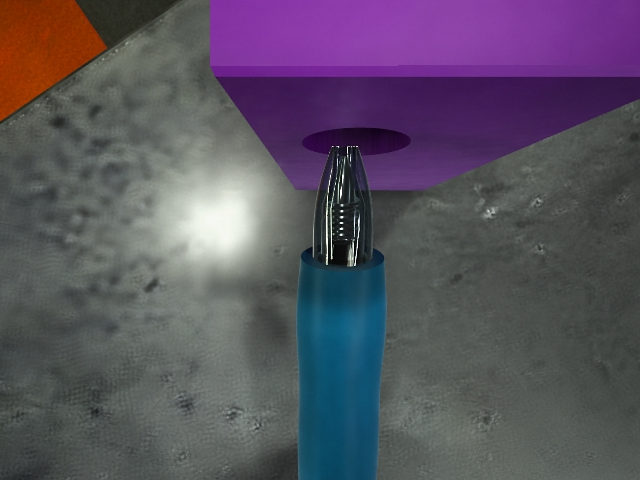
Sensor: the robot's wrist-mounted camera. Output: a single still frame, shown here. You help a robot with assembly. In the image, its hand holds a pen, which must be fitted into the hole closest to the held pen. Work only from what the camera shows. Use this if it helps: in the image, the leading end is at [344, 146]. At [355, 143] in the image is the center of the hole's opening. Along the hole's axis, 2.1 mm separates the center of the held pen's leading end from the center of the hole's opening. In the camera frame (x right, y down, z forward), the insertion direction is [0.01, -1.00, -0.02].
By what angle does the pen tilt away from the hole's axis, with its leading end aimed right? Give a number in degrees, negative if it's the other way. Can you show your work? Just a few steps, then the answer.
Leading end at [344, 146]
30 mm back along its center line: [340, 382]
If it were straight, that would be at [342, 426]
The difference has a component of 3.7 px left
At about 8.37 px/mm, that's 3.7 / 8.37 = 0.4 mm
Its back end leans asin(0.4 / 30) = 1° that way, so its leading end points right
=> +1
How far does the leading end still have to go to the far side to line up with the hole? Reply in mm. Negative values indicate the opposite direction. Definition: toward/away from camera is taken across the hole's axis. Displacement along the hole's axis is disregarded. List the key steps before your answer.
Leading end at [344, 146], hole at [355, 143]
Gap along the axis ≈ 2.1 mm
Pushed straight in, it lands at [344, 126]
Its miss has a component of 17.2 px to the near side
Scale that way ≈ 2.41 px/mm
Offset = 17.2 / 2.41 = 7.1 mm
=> +7.1
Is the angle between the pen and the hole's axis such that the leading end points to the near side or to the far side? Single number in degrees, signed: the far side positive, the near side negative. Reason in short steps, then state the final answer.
If it were straight, the pen would be seen about 76° from end-on
It's seen about 92° from end-on
Its back end leans 92 - 76 = 16° to the far side, so its leading end points to the near side
=> -16
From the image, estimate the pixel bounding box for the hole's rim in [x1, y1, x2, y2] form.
[301, 127, 411, 155]
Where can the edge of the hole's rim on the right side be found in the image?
[410, 143]
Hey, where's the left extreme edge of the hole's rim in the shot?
[302, 144]
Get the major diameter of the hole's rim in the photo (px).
110 px
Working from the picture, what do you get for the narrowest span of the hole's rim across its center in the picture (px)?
28 px
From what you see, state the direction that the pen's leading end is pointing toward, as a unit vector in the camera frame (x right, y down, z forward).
[0.00, -0.96, -0.29]
